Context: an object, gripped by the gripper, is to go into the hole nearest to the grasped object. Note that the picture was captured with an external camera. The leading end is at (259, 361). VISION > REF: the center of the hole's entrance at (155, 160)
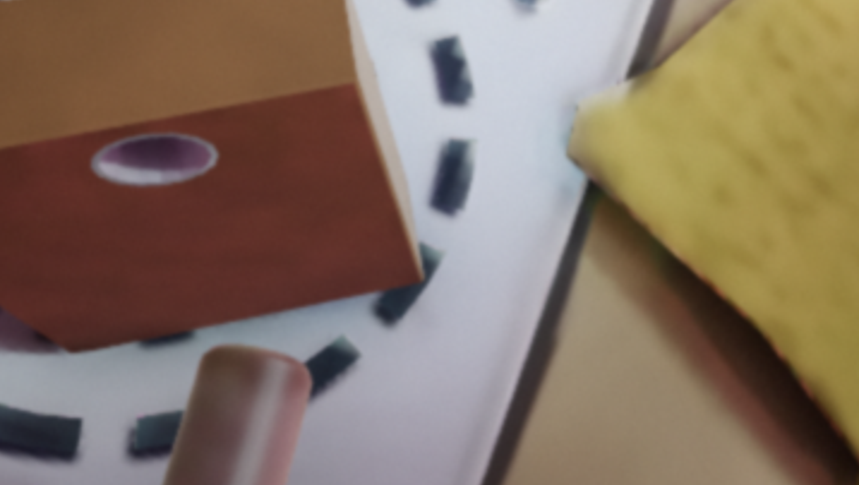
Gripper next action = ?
Swing the object's tail end 21 deg right, pivoting on its leading end. Move the object 8.5 mm left and 6.7 mm away from the camera. Then slide it straight in.
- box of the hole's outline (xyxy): [99, 136, 210, 183]
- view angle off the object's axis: 74 deg
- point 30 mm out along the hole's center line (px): (176, 427)
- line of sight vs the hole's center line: 64 deg
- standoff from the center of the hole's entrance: 26.4 mm
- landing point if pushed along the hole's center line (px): (234, 126)
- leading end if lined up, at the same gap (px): (173, 392)
